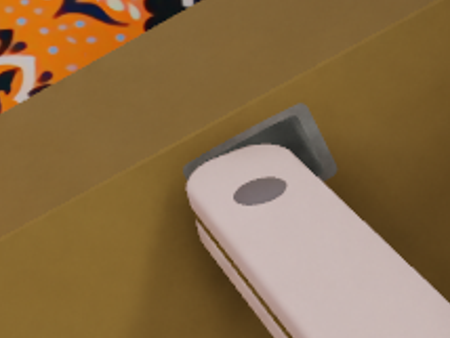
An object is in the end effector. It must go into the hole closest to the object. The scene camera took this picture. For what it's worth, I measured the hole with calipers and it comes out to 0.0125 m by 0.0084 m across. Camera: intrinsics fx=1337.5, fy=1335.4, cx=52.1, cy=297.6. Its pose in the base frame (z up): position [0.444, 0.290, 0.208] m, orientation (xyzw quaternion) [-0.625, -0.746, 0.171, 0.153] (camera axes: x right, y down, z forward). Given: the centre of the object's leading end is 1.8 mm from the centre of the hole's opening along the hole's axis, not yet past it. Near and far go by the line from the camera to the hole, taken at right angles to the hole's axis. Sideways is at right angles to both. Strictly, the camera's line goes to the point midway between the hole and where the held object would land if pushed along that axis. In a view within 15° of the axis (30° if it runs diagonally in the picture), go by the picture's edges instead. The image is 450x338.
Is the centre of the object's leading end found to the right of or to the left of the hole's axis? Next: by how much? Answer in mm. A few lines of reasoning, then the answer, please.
Leading end at (231, 182), hole at (260, 169)
Gap along the axis ≈ 1.8 mm
Pushed straight in, it lands at (228, 175)
Its miss has a component of 30.8 px to the left
Scale that way ≈ 9.12 px/mm
Offset = 30.8 / 9.12 = 3.4 mm
Answer: left, 3.4 mm
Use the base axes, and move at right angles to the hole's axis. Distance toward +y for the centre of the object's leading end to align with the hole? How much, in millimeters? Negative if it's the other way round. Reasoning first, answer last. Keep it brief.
Move to the right ≈ 3.4 mm, along [-0.48, 0.80, 0.37]
Move further from the camera ≈ 1.2 mm, along [0.37, 0.56, -0.74]
y: 3.4 × 0.8 + 1.2 × 0.56 = 3.4 mm
Answer: 3.4
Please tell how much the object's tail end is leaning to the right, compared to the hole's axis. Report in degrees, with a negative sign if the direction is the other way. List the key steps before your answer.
Leading end at (231, 182)
30 mm back along its center line: (341, 305)
If it were straight, that would be at (299, 318)
The difference has a component of 42.8 px to the right
At about 11.2 px/mm, that's 42.8 / 11.2 = 3.8 mm
Its tail end leans asin(3.8 / 30) = 7° that way, so its leading end points to the left
Answer: 7
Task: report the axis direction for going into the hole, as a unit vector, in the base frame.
[-0.80, -0.22, -0.56]
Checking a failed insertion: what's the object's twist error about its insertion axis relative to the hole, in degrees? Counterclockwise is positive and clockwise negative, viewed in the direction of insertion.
-12°
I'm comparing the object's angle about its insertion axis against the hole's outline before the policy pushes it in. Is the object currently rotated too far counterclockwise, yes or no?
No.
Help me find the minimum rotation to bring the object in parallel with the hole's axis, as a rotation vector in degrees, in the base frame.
[4, 3, -6]
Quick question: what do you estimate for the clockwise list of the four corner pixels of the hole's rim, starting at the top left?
(194, 167), (295, 112), (325, 172), (226, 225)
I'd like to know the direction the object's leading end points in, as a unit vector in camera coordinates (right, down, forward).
[-0.22, -0.45, 0.87]
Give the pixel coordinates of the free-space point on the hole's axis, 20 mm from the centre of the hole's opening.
(305, 251)
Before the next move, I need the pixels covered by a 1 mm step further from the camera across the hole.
8.0
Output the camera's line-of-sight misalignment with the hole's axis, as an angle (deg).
27°
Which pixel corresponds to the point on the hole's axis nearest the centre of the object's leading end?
(264, 176)
